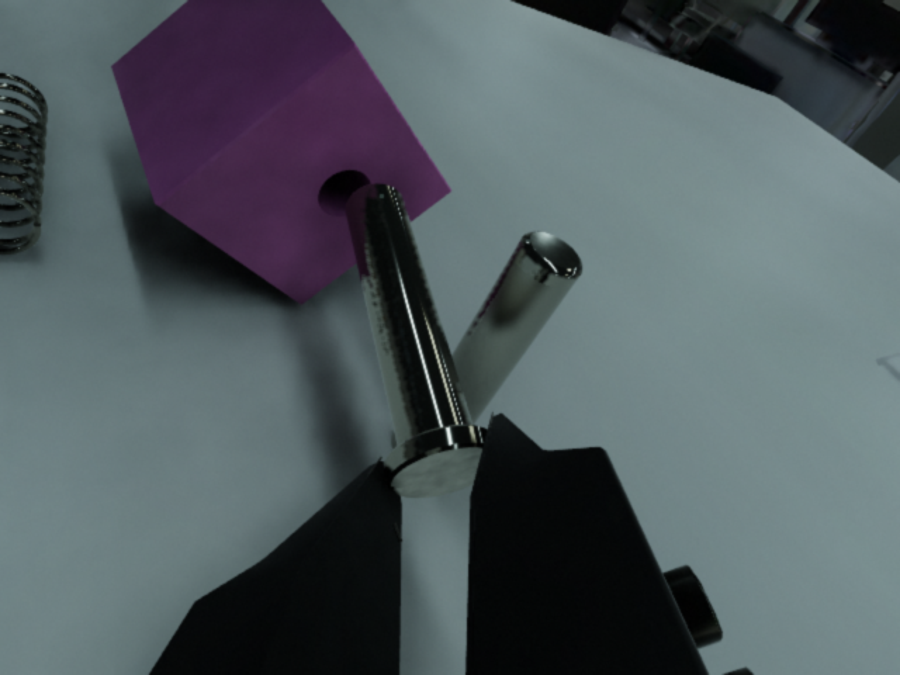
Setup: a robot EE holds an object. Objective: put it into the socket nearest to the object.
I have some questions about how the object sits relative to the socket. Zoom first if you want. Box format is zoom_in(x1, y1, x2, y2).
zoom_in(170, 0, 580, 410)
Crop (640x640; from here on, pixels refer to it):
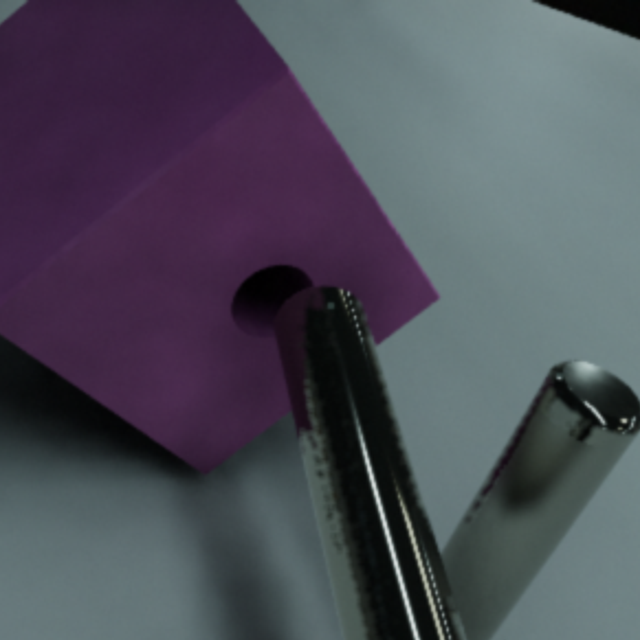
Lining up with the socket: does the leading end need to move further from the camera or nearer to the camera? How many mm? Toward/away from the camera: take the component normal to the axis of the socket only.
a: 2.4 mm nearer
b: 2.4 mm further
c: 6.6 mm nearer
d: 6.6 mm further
d
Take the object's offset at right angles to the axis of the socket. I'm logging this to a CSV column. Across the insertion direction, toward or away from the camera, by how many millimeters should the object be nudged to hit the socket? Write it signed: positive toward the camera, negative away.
-6.6
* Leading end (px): [318, 317]
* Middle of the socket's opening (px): [273, 302]
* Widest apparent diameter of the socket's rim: 87 px
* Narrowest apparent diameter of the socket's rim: 67 px
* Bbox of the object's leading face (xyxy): [272, 280, 363, 352]
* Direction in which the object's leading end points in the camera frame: [-0.25, -0.79, 0.56]
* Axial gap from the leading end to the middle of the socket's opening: 14.0 mm
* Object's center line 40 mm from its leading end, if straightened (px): [465, 549]
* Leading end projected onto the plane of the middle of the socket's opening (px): [278, 255]
